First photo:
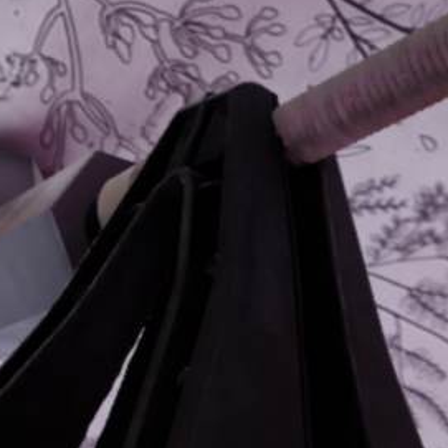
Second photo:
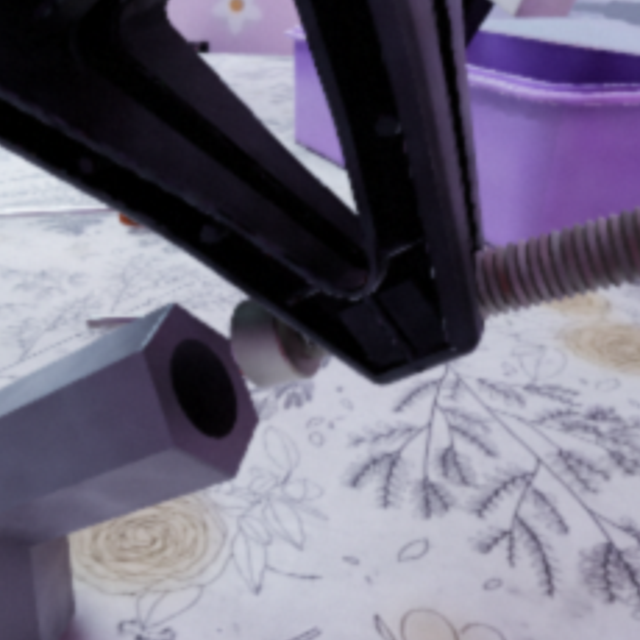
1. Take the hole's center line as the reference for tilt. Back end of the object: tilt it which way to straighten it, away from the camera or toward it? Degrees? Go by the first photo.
Toward the camera, 8°

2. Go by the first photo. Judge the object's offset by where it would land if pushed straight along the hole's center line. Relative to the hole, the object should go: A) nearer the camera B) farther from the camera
B

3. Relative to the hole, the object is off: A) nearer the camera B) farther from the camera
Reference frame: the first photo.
A
